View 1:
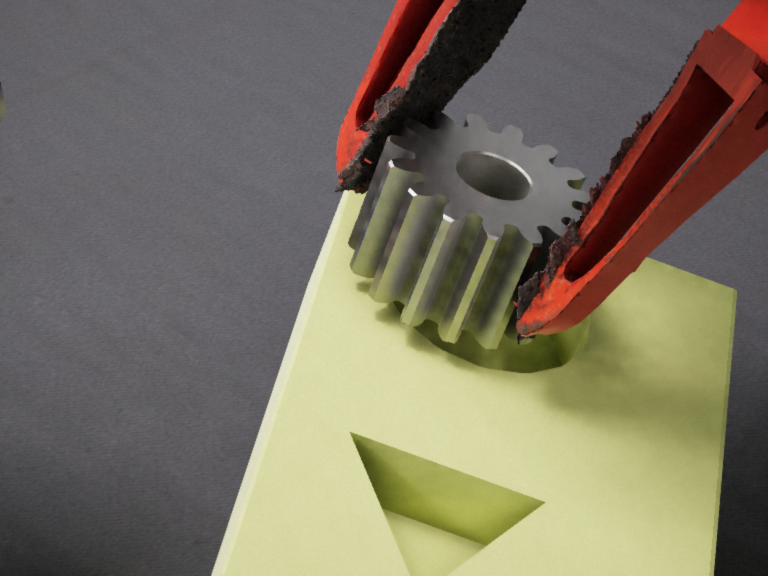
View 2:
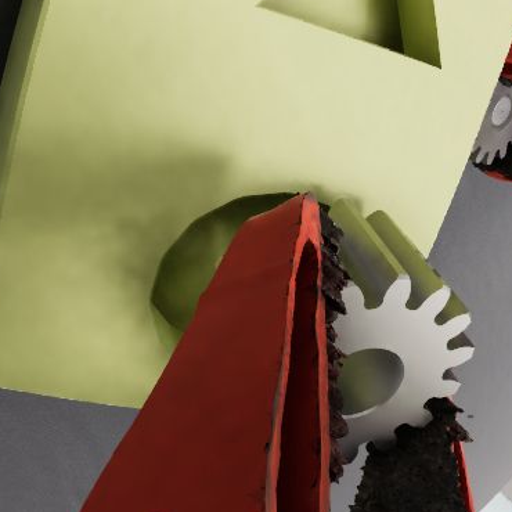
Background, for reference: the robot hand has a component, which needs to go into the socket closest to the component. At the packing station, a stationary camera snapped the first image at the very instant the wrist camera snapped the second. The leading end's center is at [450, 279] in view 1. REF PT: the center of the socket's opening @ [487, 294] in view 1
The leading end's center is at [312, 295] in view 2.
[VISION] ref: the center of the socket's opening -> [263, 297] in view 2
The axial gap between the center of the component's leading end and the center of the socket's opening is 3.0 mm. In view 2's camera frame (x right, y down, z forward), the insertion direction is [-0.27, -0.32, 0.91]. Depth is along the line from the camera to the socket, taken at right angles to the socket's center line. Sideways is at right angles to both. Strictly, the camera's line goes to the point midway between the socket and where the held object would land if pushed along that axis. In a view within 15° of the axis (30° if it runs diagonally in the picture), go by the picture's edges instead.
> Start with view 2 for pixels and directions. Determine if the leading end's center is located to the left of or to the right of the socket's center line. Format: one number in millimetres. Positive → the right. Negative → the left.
8
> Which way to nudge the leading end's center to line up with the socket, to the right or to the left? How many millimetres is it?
8 mm left
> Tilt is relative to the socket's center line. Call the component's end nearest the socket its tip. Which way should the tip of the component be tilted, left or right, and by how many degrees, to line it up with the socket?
Left, 3 degrees
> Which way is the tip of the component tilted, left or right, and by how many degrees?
Right, 3 degrees
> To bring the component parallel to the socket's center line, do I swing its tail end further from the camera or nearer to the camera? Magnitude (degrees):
4 degrees nearer
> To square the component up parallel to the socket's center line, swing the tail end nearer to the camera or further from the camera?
Nearer
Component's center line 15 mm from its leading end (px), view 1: [476, 218]
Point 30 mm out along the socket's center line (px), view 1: [539, 179]
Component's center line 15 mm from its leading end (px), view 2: [338, 345]
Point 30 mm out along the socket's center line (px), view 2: [315, 395]
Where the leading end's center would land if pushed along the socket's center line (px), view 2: [307, 287]
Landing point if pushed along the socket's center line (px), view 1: [445, 290]
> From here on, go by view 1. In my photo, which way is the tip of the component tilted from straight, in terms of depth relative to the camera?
Toward the camera
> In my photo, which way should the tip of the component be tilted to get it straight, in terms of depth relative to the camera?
Away from the camera
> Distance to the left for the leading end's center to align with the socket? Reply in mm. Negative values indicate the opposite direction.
-8
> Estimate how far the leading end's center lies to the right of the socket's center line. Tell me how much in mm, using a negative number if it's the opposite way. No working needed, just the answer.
-8
